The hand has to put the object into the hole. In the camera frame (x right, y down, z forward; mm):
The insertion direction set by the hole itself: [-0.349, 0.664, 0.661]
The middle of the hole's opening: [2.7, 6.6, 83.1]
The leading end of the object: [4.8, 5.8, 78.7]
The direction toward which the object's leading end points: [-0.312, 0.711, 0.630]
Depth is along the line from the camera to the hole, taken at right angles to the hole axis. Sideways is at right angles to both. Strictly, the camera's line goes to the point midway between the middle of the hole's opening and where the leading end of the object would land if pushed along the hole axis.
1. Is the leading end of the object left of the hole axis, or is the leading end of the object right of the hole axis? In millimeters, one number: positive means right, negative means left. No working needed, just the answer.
1.8
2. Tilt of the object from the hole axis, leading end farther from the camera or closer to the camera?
Closer
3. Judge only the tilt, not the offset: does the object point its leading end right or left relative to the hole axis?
Right
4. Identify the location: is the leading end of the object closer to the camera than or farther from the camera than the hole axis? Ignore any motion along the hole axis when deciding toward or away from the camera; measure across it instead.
Closer
